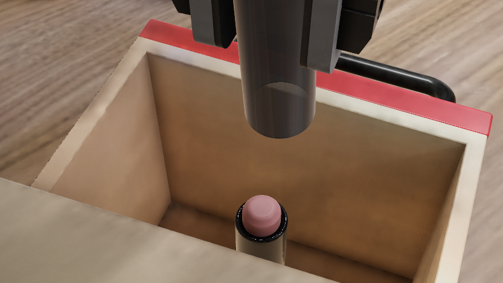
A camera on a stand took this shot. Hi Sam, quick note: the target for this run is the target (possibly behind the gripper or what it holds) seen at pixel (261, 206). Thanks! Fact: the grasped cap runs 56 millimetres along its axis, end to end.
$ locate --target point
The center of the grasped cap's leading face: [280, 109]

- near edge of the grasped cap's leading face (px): [279, 138]
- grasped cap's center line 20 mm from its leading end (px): [278, 60]
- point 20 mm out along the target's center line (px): [262, 167]
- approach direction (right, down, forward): [-0.06, 0.63, 0.78]
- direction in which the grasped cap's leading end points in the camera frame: [-0.01, 0.57, 0.82]
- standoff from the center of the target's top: 34.8 mm
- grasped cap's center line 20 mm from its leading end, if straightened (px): [282, 56]
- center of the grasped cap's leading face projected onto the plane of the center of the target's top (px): [276, 182]

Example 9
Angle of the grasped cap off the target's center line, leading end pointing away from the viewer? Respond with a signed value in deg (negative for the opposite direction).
4.0

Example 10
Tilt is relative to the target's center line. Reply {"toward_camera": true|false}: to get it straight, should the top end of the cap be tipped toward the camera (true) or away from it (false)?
{"toward_camera": false}

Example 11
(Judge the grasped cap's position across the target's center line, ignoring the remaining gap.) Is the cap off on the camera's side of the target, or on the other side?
the other side

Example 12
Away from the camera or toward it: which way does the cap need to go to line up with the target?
toward
